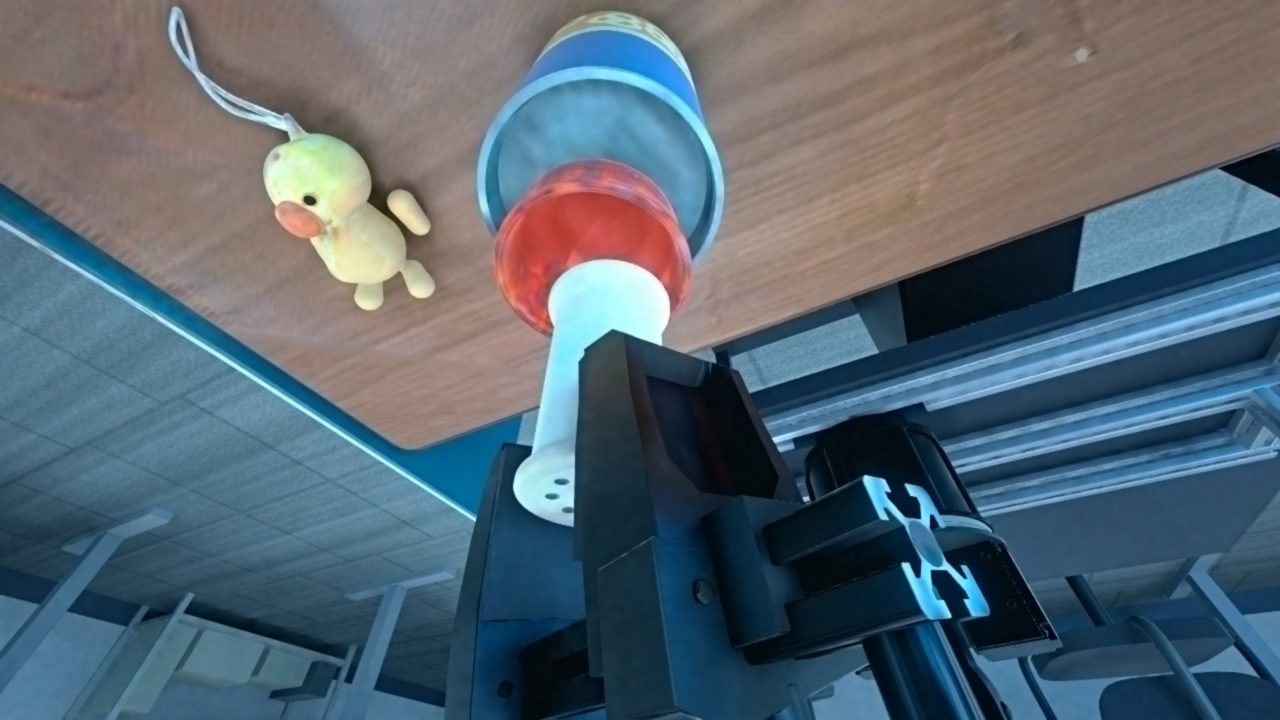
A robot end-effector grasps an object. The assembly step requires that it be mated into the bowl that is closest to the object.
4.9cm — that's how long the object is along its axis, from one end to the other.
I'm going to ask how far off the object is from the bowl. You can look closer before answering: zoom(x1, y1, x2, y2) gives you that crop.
zoom(410, 0, 780, 370)
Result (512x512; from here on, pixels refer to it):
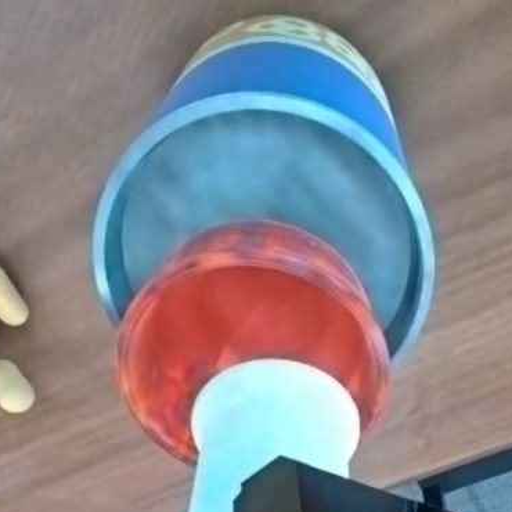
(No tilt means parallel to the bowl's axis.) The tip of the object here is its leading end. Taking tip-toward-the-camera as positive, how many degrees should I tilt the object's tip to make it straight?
-4 degrees
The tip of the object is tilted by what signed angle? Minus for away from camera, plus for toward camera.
+4°
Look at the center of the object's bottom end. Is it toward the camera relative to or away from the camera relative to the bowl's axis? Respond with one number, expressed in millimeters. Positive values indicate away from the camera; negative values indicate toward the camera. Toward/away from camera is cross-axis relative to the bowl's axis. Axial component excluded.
6.0
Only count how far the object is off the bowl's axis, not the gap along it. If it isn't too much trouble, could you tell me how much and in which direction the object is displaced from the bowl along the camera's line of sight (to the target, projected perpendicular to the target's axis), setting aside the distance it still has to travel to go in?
6.0 mm away from the camera
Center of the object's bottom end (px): (276, 426)
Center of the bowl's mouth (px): (253, 385)
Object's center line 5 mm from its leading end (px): (274, 446)
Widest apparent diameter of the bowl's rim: 251 px
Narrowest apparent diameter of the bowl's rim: 206 px
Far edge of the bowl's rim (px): (246, 476)
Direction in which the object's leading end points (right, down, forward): [0.00, -0.75, 0.66]
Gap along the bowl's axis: 3.0 mm
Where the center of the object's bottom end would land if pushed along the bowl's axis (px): (276, 416)
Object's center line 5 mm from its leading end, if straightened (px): (274, 444)
